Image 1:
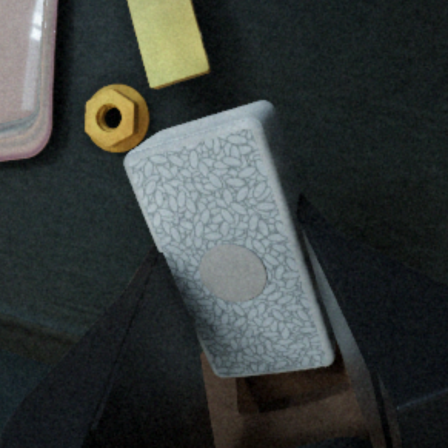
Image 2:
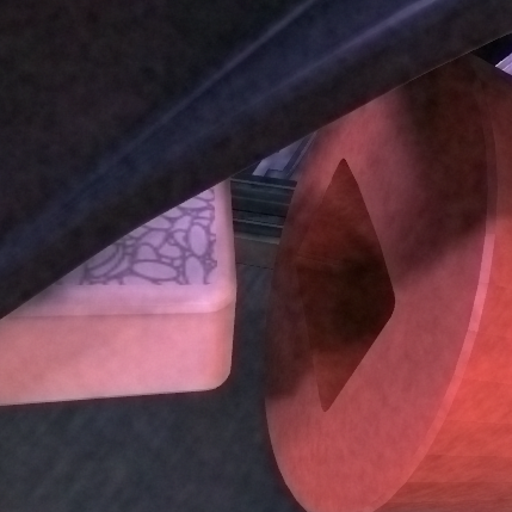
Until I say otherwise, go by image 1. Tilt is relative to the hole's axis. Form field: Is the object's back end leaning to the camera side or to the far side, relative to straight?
The back end leans 14° to the far side.
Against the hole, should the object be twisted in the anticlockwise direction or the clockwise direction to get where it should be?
anticlockwise
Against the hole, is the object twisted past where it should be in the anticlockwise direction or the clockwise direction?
clockwise
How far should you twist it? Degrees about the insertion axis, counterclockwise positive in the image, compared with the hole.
+12
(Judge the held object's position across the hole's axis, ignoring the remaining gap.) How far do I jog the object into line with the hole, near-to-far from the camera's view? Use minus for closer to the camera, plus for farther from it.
+2 mm
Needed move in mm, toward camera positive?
-2 mm
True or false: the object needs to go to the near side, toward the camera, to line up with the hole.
False
